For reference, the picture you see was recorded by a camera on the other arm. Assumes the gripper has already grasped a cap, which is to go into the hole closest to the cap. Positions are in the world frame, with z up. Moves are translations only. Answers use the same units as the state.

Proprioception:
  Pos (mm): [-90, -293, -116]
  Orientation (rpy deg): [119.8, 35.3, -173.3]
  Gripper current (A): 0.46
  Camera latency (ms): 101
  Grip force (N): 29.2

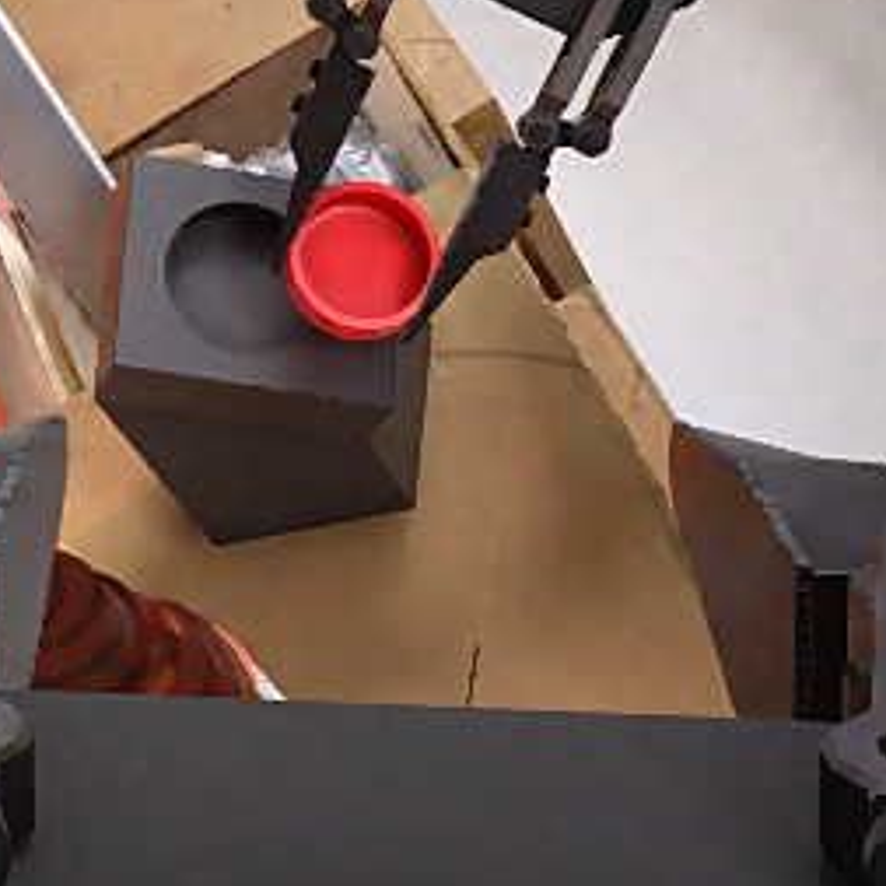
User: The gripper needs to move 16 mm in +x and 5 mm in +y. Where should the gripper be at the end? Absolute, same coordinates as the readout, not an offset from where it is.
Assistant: [-74, -288, -116]
